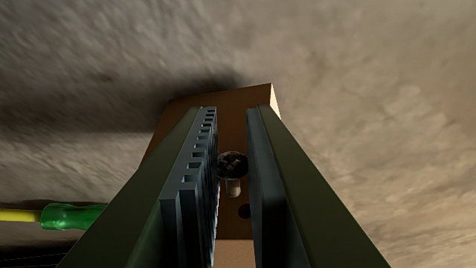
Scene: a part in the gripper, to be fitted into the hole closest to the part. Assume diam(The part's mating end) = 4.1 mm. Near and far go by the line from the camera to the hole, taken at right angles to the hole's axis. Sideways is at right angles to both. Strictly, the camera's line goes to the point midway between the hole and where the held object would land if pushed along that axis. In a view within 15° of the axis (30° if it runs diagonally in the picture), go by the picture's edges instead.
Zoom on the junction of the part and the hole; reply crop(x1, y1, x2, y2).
crop(180, 140, 290, 250)
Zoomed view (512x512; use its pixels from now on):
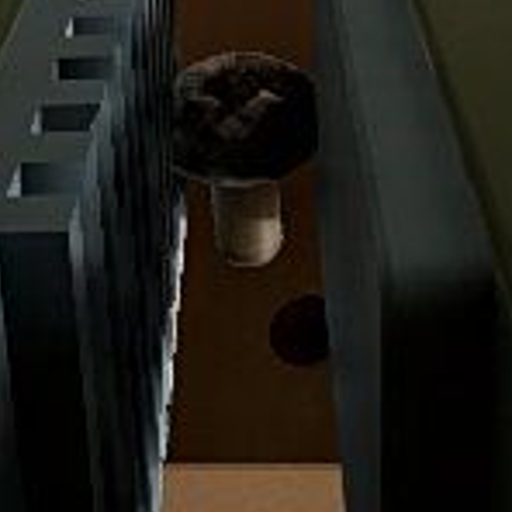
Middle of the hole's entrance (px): (305, 329)
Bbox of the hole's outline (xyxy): [269, 295, 343, 365]
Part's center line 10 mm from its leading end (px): (240, 130)
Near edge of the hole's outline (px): (322, 360)
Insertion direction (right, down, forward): [0.28, 0.68, 0.68]
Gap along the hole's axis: 15 mm
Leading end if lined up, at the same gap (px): (243, 214)
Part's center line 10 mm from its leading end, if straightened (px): (199, 152)
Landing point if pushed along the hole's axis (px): (312, 358)
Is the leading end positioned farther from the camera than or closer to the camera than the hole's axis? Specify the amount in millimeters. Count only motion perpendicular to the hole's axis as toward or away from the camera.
Closer, 2 mm
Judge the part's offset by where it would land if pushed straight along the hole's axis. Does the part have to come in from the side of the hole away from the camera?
No
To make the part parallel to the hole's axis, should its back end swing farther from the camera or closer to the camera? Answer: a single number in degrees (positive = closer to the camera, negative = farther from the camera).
2
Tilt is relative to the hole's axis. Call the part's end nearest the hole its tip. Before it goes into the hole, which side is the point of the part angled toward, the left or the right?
It's angled toward the left.
